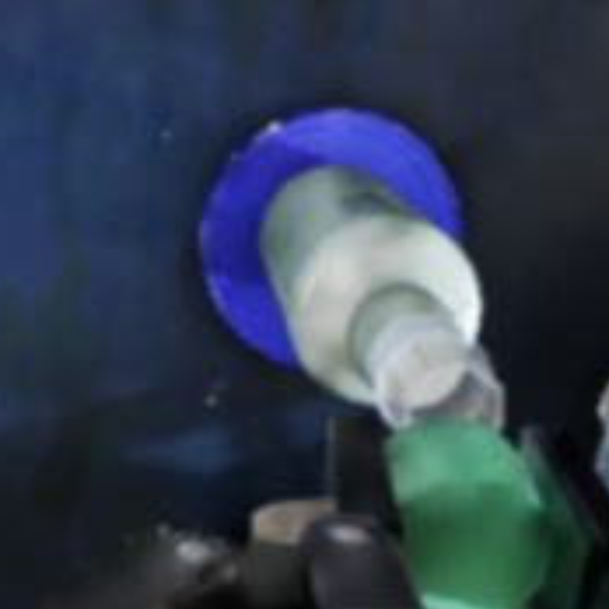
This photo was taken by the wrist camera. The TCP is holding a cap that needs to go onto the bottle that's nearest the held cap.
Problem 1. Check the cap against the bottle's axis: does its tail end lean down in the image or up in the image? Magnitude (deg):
down, 2 degrees
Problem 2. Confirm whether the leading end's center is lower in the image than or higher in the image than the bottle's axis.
higher
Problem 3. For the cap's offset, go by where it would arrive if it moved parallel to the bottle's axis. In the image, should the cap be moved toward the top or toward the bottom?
Bottom
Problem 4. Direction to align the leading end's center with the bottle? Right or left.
right
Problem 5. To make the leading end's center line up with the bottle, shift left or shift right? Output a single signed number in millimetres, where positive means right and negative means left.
11
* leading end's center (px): (442, 487)
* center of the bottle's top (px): (452, 412)
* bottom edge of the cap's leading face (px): (435, 554)
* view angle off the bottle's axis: 27 degrees
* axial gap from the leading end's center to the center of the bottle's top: 36 mm
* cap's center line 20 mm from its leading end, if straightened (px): (477, 549)
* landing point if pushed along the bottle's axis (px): (395, 404)
